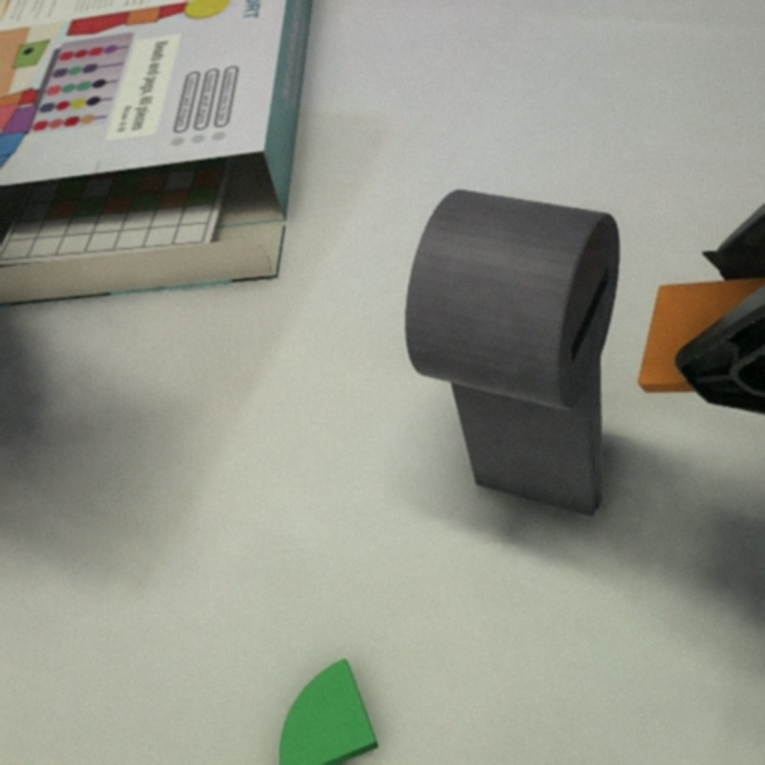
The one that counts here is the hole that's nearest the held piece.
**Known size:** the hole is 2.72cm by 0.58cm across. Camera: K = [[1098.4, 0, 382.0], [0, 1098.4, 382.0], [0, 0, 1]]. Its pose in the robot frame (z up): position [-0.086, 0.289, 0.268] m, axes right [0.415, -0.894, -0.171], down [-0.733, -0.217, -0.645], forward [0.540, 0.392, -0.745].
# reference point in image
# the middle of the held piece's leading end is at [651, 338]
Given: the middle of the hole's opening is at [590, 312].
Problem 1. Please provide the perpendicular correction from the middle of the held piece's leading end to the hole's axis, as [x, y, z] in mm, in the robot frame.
[3.7, 0.0, 0.3]
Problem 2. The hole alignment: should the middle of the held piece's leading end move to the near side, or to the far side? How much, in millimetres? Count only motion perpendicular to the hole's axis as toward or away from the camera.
Far side, 2 mm
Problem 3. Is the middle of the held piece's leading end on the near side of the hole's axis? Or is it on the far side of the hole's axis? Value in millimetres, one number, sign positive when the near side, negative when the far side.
2
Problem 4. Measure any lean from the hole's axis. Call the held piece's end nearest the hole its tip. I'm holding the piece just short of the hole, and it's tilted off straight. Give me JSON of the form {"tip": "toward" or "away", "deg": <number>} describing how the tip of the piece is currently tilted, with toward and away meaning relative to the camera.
{"tip": "away", "deg": 16}
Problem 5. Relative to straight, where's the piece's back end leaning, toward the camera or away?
It's leaning toward the camera.
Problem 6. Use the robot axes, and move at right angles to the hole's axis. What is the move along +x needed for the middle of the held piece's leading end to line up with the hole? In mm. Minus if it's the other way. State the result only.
4
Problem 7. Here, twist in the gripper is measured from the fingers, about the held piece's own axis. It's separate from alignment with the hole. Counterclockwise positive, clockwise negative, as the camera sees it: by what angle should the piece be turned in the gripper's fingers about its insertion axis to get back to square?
-14°
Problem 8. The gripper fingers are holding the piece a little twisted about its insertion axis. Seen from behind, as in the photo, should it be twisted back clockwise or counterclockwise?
Clockwise
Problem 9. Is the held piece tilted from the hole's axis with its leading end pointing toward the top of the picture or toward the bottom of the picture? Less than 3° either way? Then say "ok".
Down
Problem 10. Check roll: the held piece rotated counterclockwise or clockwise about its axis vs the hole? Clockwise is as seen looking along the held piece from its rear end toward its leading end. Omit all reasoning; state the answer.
Counterclockwise
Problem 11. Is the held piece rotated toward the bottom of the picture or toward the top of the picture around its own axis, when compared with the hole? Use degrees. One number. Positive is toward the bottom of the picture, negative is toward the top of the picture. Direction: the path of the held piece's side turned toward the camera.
14
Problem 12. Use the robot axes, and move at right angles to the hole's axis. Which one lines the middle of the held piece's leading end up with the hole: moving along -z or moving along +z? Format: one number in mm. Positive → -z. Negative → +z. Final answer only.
0
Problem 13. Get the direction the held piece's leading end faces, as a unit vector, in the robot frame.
[0.01, 0.94, -0.34]
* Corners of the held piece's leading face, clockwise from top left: [658, 284], [665, 294], [644, 393], [636, 384]
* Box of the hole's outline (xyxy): [571, 263, 608, 364]
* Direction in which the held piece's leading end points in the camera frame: [-0.78, 0.02, 0.63]
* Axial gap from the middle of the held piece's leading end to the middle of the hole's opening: 15 mm
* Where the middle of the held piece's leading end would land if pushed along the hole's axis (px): [585, 324]
